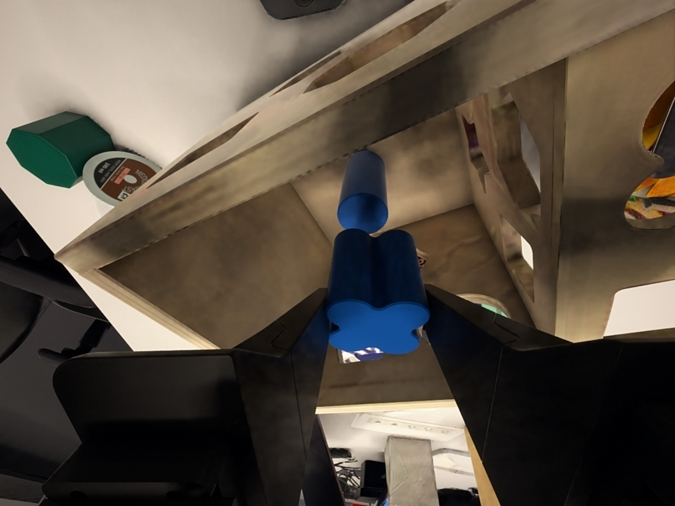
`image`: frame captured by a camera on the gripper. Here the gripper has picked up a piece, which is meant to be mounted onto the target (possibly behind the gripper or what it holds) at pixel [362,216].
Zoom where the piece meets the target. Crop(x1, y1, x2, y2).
crop(280, 150, 500, 370)
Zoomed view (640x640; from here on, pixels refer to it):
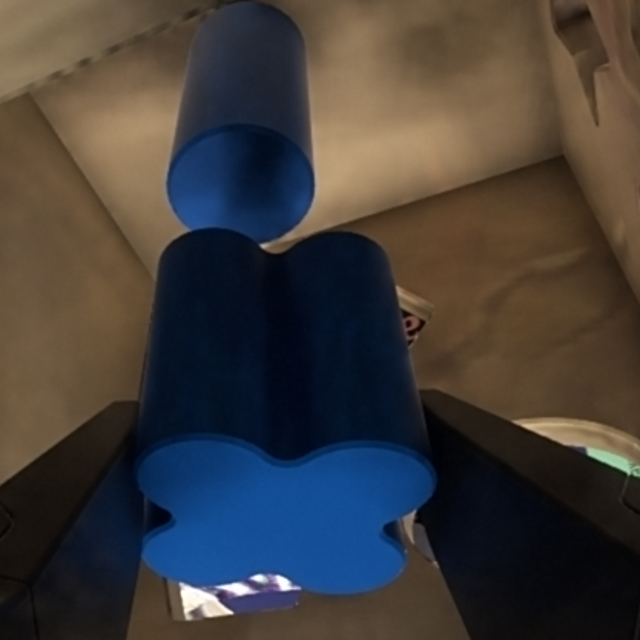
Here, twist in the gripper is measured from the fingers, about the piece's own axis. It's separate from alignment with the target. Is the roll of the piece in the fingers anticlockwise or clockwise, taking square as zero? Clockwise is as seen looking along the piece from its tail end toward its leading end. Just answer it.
Clockwise
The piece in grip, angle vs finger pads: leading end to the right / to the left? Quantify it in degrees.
Right, 3.6°
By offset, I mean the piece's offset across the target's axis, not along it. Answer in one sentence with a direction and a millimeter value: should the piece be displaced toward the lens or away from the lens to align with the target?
It should be displaced 2.5 mm toward the lens.
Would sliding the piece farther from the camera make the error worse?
Yes
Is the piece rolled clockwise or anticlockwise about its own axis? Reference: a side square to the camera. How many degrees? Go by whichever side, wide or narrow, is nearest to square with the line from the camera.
Clockwise, 5.4°
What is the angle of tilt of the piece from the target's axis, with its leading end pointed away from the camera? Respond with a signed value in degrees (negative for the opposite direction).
-0.2
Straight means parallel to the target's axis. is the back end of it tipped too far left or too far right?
right
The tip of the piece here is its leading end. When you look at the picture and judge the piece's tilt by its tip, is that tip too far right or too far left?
The tip is too far left.
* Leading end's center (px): (268, 313)
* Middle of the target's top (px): (239, 192)
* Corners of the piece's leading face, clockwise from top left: (156, 223), (400, 229), (363, 389), (162, 381)
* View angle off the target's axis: 35.2°
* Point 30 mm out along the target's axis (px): (234, 297)
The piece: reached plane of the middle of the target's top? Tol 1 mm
No
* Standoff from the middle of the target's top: 31.1 mm
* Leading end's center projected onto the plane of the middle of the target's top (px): (269, 203)
